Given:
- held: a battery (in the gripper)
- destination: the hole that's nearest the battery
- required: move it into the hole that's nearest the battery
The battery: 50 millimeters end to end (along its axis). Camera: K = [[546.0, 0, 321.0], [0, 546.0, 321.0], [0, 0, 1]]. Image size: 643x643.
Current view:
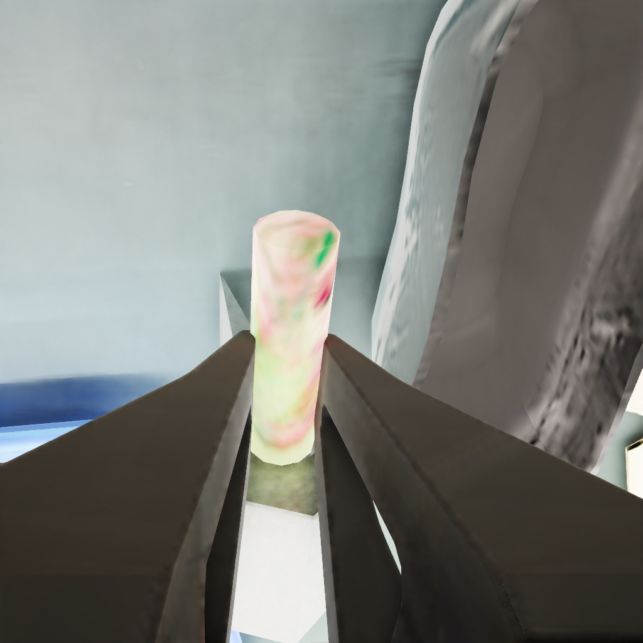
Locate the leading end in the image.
(280, 442)
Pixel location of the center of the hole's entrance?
(282, 435)
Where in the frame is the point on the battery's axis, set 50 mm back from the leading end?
(297, 224)
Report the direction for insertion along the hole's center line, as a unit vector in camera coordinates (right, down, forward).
[-0.10, 0.82, 0.56]
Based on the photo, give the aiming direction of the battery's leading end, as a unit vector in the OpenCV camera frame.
[-0.10, 0.82, 0.57]
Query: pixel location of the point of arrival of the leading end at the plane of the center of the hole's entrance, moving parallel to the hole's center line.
(280, 446)
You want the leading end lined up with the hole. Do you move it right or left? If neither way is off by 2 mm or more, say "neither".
neither
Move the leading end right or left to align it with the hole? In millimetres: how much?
Right, 0.3 mm
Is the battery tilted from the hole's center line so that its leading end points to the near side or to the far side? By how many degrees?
0 degrees
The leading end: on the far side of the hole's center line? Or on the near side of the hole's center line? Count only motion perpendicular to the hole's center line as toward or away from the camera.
Near side
